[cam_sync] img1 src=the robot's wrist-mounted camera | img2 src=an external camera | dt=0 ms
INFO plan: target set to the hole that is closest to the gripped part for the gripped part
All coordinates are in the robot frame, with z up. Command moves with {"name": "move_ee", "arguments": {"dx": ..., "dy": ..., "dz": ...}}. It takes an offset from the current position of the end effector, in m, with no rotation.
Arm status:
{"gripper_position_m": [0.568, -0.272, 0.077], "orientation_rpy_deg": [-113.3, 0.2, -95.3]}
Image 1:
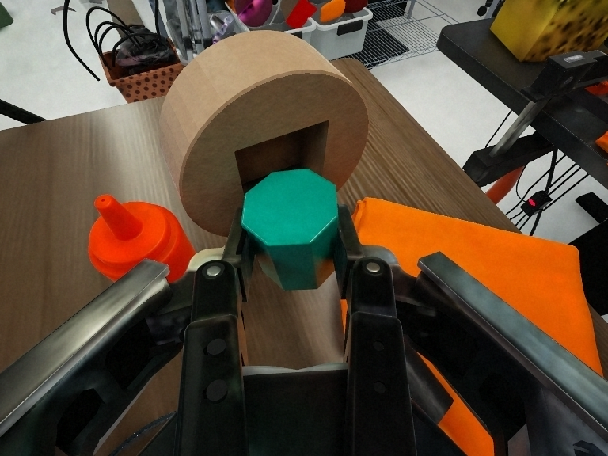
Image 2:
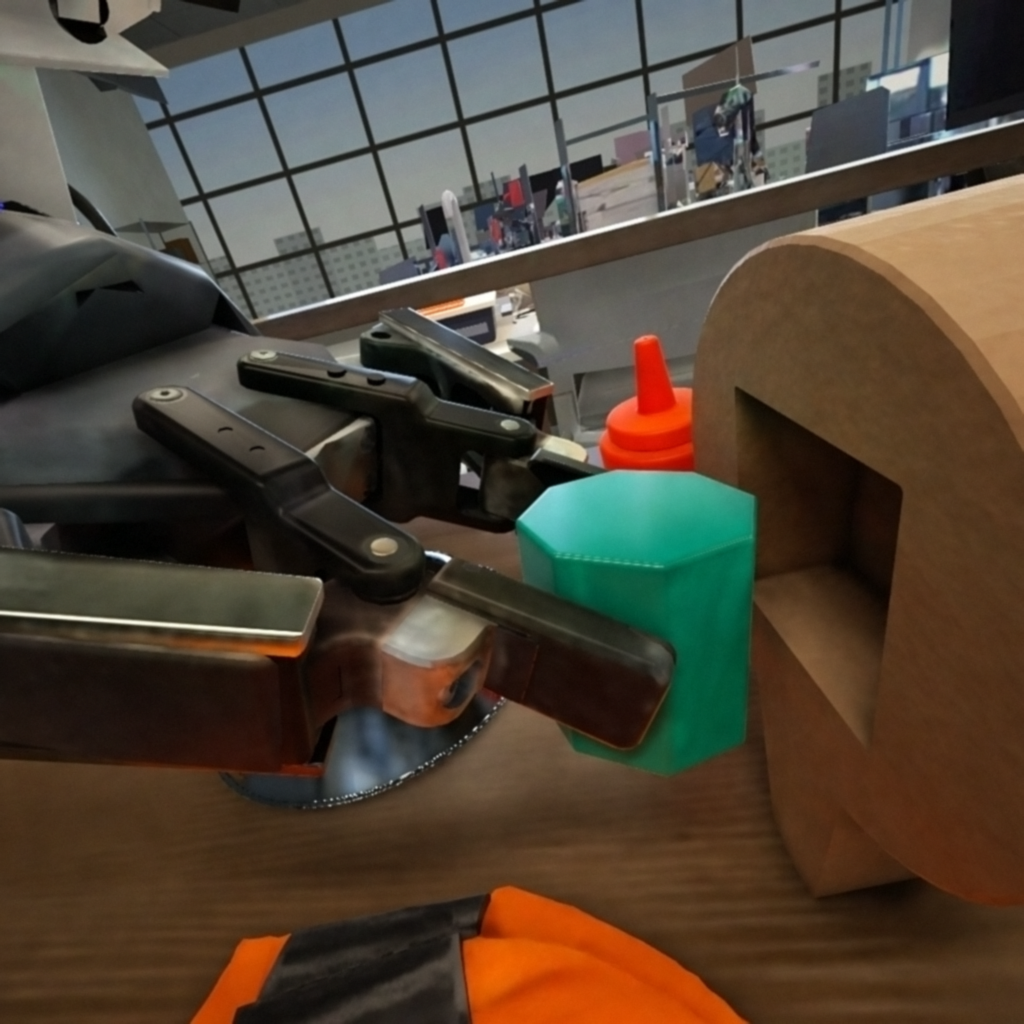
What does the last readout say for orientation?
[-113.3, 0.2, -95.3]
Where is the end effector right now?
[0.568, -0.272, 0.077]
